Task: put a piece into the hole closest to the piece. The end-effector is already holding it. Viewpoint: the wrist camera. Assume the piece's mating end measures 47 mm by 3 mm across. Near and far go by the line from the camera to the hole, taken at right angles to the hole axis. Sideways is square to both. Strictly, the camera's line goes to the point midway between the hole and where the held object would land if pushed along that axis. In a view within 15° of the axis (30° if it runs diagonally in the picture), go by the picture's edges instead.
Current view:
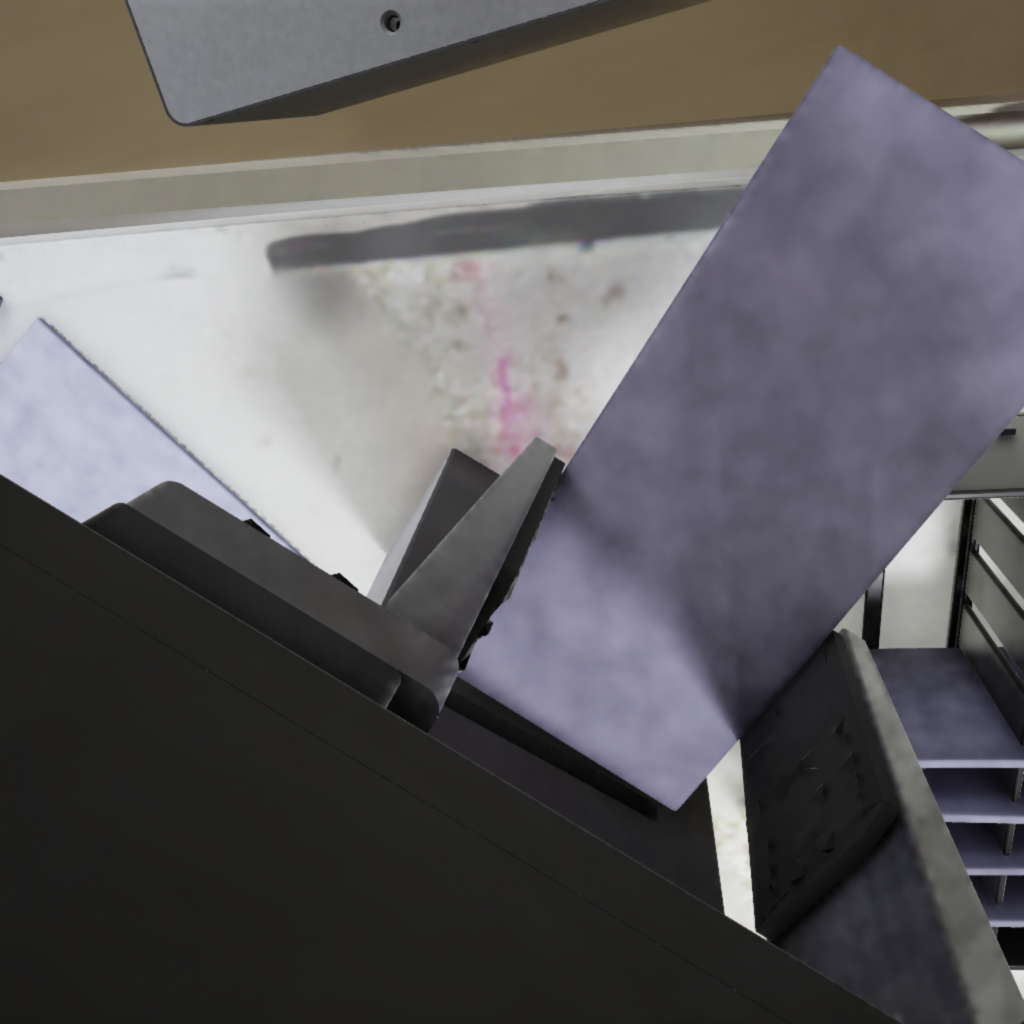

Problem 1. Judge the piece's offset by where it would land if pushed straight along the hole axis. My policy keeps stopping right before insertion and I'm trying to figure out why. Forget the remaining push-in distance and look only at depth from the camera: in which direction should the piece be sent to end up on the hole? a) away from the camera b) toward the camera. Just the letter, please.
a

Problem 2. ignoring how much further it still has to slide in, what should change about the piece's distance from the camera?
make it farther

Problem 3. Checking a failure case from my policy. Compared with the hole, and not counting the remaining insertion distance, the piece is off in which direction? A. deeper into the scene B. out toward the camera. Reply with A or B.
B

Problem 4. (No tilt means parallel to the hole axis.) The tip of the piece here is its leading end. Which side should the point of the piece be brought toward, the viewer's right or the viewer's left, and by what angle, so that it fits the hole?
The viewer's left, 1.7°

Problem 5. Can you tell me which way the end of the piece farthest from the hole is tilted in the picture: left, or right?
Left

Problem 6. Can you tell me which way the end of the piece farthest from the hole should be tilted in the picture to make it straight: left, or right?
Right

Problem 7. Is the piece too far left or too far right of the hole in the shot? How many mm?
Right, 1.1 mm

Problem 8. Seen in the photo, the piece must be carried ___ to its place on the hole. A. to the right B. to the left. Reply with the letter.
B

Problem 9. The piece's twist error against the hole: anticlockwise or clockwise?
The twist error is clockwise.
